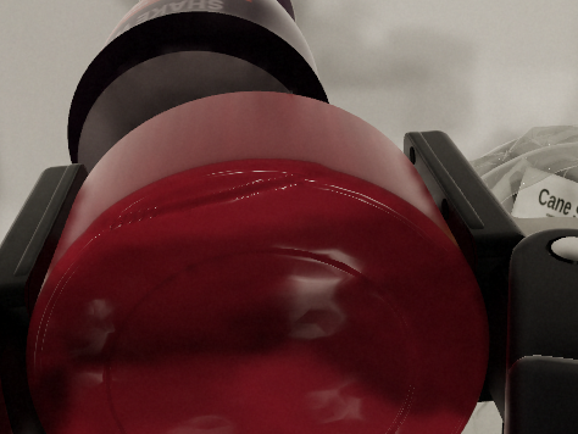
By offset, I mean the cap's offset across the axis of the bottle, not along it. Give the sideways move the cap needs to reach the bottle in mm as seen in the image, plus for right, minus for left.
-9 mm

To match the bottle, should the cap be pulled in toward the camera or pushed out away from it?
Pushed out

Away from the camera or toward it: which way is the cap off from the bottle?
toward

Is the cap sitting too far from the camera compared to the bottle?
No
